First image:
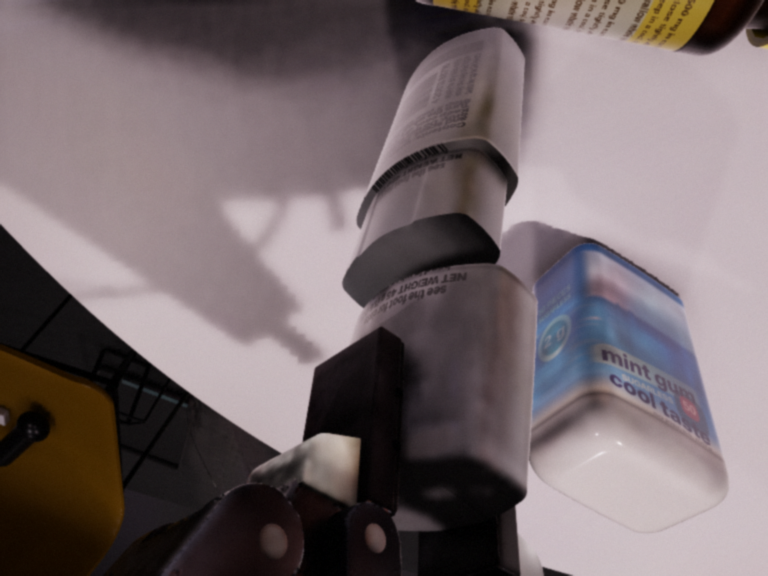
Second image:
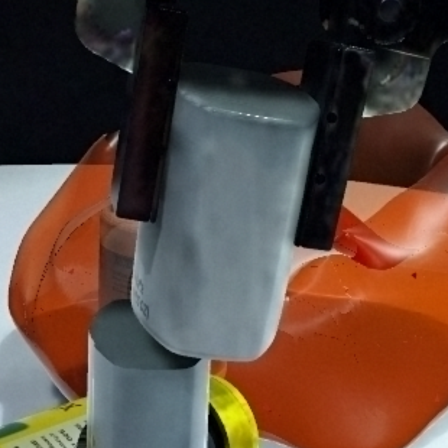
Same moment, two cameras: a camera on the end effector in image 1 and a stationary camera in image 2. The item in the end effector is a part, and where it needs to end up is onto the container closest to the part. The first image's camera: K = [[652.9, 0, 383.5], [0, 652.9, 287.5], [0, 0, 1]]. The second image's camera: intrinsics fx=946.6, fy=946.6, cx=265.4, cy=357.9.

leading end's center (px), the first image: [441, 315]
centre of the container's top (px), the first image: [417, 271]
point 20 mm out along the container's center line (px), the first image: [403, 332]
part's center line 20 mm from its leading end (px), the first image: [429, 387]
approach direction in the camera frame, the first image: [0.19, -0.68, 0.71]
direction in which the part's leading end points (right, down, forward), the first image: [0.18, -0.76, 0.63]
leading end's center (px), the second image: [204, 308]
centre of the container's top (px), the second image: [151, 329]
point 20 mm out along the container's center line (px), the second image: [155, 237]
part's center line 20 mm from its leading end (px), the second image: [219, 217]
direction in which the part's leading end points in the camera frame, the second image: [-0.18, 0.88, 0.44]
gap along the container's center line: 5.4 mm
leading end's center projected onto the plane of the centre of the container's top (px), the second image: [202, 332]
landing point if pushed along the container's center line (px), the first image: [443, 300]

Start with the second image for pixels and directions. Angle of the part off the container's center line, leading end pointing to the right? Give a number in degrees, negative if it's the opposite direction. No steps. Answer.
-5

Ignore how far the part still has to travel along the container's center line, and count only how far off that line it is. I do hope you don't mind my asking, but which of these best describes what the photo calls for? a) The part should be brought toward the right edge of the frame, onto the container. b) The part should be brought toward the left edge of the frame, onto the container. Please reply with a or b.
b

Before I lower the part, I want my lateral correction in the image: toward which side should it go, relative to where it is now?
The left.

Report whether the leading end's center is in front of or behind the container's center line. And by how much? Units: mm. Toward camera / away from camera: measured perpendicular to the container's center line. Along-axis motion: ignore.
0.3 mm behind

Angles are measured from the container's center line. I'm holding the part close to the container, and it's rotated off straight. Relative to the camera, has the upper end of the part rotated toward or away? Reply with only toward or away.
toward

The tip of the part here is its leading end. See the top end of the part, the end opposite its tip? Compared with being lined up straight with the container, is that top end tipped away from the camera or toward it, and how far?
Toward the camera, 4 degrees.
